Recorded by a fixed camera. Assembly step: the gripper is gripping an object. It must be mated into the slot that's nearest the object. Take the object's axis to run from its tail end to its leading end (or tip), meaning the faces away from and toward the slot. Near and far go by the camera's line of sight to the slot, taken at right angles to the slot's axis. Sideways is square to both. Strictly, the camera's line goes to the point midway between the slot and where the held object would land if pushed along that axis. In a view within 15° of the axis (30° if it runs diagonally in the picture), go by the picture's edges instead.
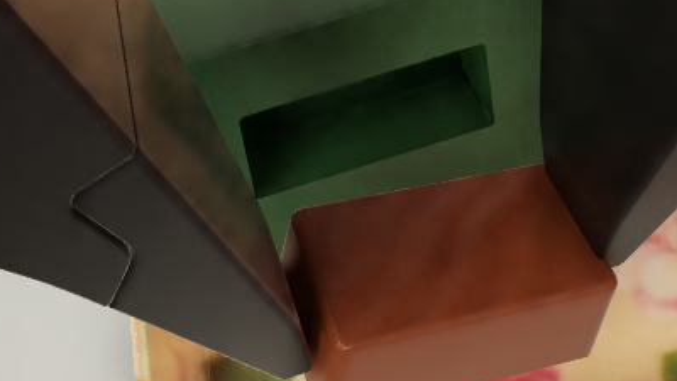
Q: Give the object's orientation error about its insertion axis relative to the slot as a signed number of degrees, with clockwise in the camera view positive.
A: 12°
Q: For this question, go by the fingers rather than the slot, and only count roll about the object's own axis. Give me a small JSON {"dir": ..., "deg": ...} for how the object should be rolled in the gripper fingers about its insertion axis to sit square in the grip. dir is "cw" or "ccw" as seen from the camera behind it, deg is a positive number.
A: {"dir": "ccw", "deg": 13}
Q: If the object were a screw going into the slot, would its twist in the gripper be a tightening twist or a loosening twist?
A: It would be a tightening twist of 13 degrees.
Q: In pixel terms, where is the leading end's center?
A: (410, 212)
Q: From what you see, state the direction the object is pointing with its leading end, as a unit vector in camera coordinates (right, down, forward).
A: [-0.28, -0.76, 0.59]
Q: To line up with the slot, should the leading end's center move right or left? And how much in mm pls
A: 0 mm
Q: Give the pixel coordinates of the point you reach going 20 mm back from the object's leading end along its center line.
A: (472, 350)
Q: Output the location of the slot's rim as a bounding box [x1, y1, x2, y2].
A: [241, 48, 494, 198]
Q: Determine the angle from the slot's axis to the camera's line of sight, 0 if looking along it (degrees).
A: 45°
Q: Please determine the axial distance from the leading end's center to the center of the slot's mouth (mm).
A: 18 mm
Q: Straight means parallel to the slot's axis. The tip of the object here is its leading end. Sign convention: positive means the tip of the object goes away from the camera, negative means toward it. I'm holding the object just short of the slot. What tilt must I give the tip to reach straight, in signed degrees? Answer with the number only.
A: 5
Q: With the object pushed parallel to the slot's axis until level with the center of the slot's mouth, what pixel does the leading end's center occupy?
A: (369, 121)
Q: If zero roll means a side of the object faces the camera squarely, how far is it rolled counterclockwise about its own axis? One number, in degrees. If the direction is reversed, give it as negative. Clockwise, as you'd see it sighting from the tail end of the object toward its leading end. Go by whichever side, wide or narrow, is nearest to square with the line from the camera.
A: -23
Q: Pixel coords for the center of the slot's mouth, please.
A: (369, 123)
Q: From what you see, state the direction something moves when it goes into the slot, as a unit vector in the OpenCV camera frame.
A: [-0.26, -0.70, 0.66]
